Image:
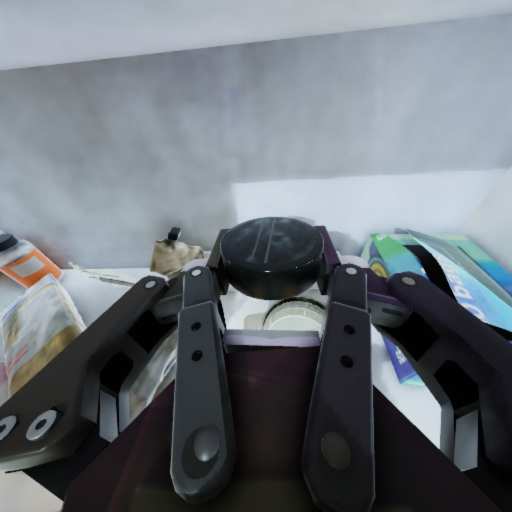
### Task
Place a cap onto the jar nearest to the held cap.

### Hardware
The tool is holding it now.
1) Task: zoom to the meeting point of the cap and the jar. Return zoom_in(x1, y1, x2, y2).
zoom_in(160, 240, 400, 480)
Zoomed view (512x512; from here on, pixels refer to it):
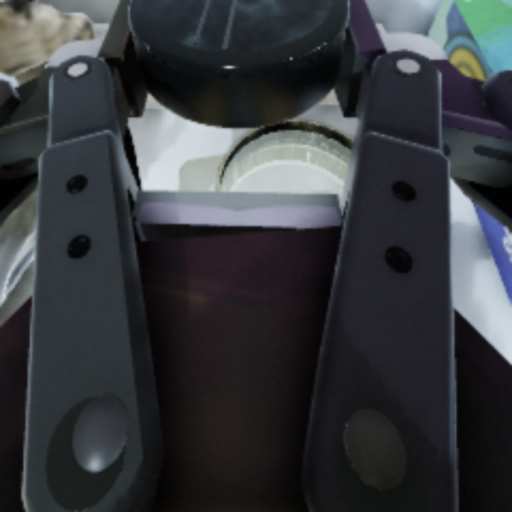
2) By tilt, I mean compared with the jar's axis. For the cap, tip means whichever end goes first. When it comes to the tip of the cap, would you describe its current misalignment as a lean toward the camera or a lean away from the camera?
Toward
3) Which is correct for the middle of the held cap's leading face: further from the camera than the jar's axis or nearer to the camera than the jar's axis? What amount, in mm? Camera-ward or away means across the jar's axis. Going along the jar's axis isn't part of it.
25.8 mm further
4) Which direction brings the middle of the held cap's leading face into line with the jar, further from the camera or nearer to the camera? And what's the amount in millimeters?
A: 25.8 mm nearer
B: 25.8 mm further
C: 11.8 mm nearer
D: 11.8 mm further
A
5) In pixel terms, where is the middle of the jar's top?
[303, 193]
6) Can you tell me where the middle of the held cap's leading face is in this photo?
[238, 53]
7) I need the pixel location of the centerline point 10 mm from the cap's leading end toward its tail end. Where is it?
[237, 24]
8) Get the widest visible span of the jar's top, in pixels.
198
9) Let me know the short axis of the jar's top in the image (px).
170
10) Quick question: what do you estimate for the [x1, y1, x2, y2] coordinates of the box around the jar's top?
[213, 117, 402, 299]
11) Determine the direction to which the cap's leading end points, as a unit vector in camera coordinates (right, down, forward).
[0.08, 0.81, 0.59]
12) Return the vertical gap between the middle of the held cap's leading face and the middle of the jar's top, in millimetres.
24.9
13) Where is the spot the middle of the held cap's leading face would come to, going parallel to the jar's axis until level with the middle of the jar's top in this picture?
[239, 107]
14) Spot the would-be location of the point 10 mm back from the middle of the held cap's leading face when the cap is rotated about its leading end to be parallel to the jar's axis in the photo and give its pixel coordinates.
[237, 27]
